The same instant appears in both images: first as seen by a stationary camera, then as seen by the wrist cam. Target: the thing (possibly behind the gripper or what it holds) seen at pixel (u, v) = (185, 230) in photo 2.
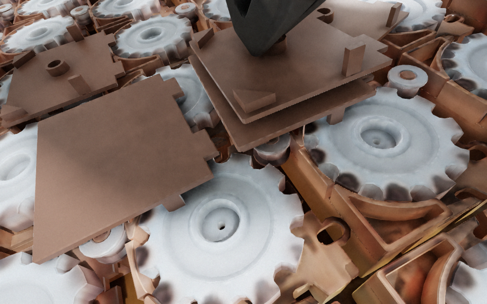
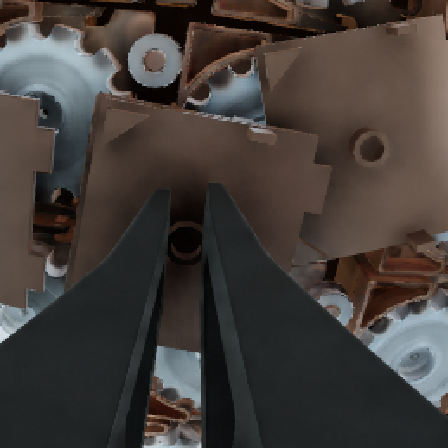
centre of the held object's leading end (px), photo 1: (279, 52)
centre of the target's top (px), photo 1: (273, 68)
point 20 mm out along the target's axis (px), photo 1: (270, 13)
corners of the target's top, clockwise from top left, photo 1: (186, 56), (296, 17), (390, 85), (237, 150)
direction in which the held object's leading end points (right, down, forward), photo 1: [0.15, 0.66, 0.74]
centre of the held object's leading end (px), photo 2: (197, 239)
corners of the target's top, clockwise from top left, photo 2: (95, 90), (323, 135), (264, 345), (60, 306)
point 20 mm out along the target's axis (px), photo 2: (181, 266)
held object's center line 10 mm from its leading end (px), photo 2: (197, 255)
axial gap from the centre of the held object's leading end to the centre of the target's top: 5.5 mm
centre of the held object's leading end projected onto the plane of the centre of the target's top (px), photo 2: (197, 230)
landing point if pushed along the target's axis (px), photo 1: (279, 65)
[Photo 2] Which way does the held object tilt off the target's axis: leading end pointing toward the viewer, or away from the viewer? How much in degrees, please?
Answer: away, 4°
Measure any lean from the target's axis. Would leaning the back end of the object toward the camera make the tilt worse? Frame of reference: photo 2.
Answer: Yes
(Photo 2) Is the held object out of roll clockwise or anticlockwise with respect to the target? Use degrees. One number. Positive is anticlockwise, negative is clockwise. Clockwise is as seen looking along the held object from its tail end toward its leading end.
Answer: +1
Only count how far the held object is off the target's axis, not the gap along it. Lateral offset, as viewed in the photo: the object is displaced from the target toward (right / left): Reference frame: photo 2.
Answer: Right
